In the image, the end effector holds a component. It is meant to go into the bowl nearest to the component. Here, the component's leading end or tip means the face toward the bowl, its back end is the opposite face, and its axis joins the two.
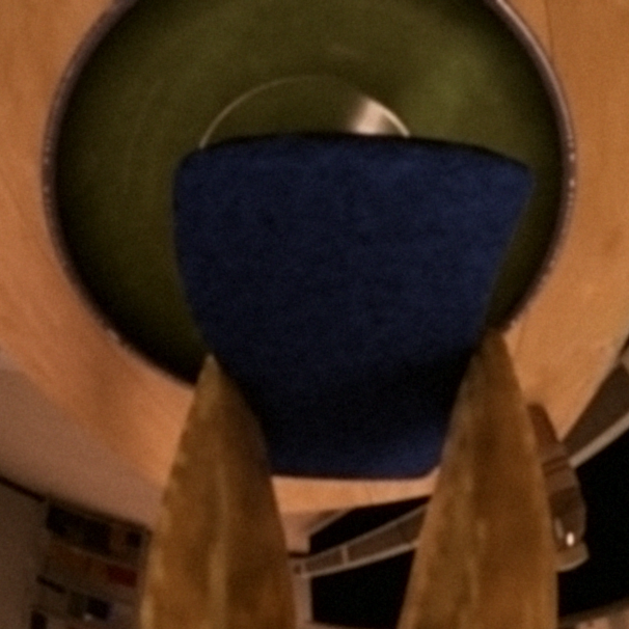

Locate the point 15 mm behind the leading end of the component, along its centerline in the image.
[351, 369]

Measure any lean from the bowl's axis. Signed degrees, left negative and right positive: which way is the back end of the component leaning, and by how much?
-5°

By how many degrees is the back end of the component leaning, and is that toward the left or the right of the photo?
5°, toward the left.

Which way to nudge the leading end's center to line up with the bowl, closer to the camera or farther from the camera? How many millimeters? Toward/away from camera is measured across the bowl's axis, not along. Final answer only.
19.4 mm closer

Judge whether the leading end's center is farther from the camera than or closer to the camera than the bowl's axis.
farther

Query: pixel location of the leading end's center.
[351, 333]

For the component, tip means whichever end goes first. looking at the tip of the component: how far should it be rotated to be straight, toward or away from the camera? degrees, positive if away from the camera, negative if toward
-4°

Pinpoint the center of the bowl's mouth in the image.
[307, 239]

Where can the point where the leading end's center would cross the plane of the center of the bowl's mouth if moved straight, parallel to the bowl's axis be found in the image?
[343, 284]
